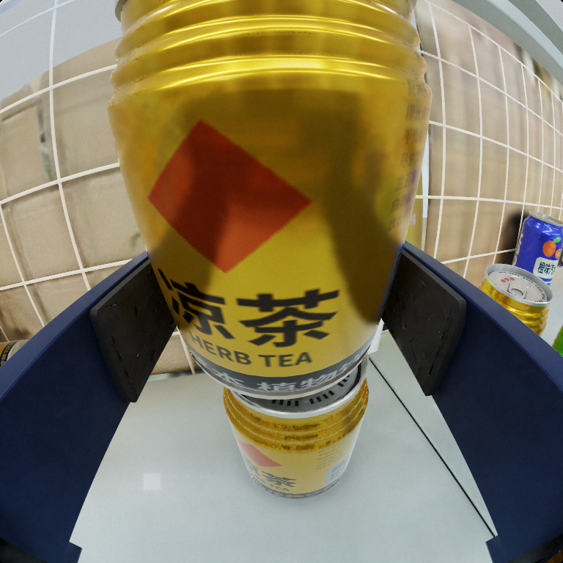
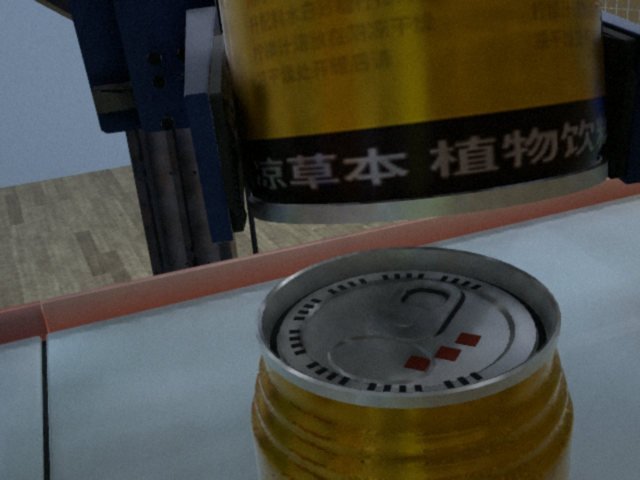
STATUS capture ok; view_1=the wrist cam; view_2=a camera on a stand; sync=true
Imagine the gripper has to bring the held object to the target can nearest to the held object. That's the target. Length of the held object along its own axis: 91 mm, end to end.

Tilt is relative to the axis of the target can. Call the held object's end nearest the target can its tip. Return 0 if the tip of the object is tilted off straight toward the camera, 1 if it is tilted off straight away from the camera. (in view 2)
0

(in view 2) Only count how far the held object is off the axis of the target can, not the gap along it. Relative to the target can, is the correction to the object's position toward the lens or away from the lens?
Toward the lens

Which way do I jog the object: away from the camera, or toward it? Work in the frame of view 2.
toward

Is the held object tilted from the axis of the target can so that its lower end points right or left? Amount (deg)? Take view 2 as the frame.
Right, 4°

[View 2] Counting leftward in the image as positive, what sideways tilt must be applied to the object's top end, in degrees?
-4°

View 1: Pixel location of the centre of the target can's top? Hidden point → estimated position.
x=294, y=353

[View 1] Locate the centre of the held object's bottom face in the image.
x=279, y=311

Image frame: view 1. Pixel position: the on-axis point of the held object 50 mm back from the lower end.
x=272, y=163

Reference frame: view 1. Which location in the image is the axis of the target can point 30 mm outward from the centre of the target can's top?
x=292, y=287

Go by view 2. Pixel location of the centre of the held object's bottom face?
x=422, y=190

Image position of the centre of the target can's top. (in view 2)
x=403, y=306

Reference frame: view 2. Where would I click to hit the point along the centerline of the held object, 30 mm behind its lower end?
x=405, y=26

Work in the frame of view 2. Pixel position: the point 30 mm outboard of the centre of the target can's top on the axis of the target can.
x=397, y=159

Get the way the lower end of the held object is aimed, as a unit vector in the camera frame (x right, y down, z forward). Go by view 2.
[0.12, 0.98, 0.17]

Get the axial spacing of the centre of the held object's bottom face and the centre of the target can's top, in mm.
22.5 mm

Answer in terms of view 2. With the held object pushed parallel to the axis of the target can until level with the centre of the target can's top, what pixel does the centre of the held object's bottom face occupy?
x=425, y=296

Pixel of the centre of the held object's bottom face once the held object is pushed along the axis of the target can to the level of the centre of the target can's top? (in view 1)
x=282, y=358
